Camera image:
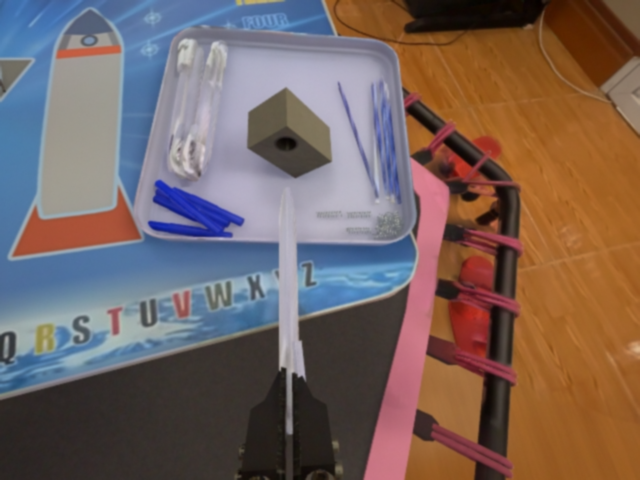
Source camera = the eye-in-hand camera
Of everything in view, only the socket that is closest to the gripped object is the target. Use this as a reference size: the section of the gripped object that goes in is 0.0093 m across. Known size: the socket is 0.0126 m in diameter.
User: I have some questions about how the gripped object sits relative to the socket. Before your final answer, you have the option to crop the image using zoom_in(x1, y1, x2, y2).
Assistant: zoom_in(200, 110, 360, 270)
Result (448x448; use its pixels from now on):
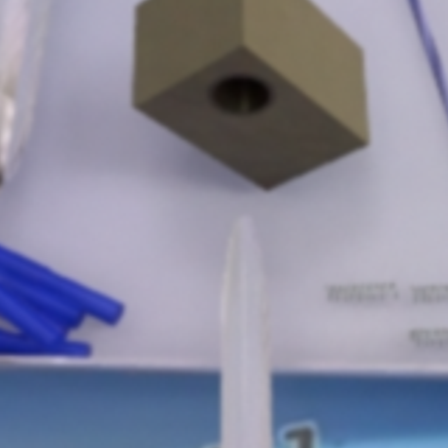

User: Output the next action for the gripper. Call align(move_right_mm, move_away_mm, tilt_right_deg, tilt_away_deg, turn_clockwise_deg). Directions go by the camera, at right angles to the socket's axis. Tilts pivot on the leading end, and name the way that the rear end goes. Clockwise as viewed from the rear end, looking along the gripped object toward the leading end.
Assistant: align(-0.1, -1.5, 0, -1, 0)

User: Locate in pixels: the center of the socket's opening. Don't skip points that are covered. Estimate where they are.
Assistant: (241, 95)

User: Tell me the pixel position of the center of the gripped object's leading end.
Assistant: (244, 219)

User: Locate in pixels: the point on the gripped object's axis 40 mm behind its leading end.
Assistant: (246, 397)

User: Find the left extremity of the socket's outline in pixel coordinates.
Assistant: (213, 95)

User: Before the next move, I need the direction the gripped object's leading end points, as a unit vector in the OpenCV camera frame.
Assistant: [-0.04, -0.94, 0.34]

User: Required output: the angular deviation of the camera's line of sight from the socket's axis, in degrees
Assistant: 52.5°

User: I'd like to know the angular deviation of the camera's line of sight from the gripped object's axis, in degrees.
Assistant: 60.7°

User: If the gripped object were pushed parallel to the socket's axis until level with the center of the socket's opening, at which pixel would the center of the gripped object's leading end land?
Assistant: (242, 99)
